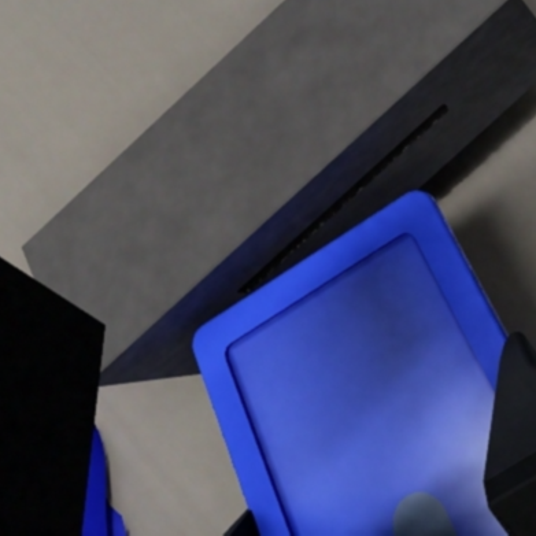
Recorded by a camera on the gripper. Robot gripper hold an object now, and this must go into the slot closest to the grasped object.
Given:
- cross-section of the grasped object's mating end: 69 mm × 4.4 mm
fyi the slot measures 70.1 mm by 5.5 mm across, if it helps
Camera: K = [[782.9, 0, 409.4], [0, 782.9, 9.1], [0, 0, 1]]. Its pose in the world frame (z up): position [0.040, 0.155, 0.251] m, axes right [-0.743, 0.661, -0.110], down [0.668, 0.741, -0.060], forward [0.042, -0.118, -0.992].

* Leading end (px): (305, 260)
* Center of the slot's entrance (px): (343, 200)
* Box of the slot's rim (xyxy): [235, 103, 450, 292]
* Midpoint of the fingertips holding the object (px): (398, 441)
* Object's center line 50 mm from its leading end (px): (400, 477)
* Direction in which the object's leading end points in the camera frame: [-0.46, -0.77, 0.45]
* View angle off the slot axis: 68.2°
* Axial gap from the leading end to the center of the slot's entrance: 7.4 mm
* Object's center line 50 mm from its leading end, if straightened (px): (426, 458)
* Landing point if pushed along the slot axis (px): (290, 235)

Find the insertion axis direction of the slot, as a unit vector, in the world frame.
[0.00, -0.92, -0.39]

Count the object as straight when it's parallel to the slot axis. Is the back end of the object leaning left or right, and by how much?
Left, 7.6°

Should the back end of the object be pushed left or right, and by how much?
Right, 7.6°

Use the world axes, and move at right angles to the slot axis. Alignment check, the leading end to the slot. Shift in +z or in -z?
-z

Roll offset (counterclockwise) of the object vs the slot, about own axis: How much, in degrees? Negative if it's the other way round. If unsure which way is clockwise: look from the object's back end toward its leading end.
-1.5

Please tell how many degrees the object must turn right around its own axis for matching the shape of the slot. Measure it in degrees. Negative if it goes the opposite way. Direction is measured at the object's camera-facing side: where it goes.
-1.5

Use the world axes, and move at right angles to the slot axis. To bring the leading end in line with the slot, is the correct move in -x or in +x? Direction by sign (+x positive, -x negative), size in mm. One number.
-14.1

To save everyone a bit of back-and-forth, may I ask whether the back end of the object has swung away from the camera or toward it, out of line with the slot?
Away

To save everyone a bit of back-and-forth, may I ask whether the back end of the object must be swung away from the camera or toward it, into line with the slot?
Toward
